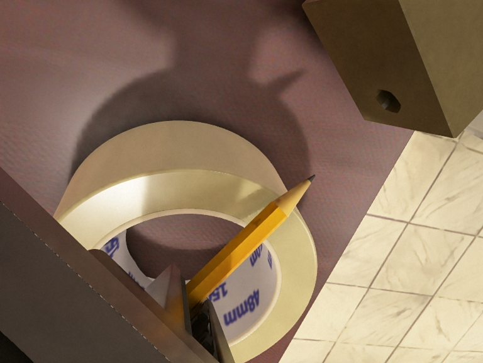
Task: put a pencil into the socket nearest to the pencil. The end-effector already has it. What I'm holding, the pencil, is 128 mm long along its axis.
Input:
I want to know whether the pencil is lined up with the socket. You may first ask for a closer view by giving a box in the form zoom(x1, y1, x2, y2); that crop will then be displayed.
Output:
zoom(250, 40, 450, 240)
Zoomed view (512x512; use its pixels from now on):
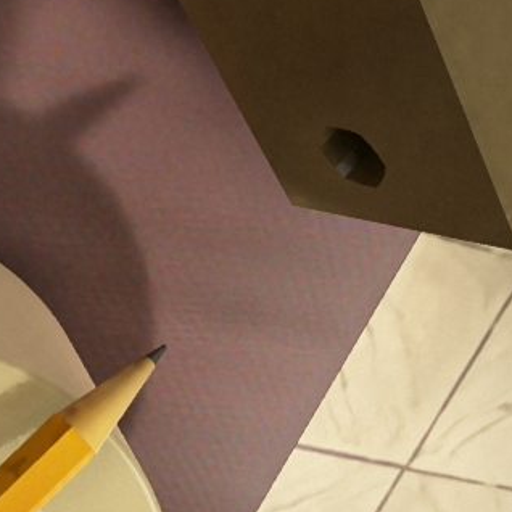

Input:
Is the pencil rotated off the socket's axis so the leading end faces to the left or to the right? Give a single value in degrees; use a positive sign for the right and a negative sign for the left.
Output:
1

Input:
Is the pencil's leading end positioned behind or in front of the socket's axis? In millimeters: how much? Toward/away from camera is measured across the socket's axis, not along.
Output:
4.1 mm behind
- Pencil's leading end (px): [165, 345]
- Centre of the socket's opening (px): [351, 157]
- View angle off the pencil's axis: 75°
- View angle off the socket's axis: 60°
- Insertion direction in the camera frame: [0.71, -0.70, 0.10]
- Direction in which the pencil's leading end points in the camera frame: [0.72, -0.68, 0.11]

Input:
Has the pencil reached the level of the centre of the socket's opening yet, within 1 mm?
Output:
No
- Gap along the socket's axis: 34.8 mm
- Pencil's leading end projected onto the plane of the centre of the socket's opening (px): [339, 167]
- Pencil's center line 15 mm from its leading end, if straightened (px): [87, 425]
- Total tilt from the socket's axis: 1°
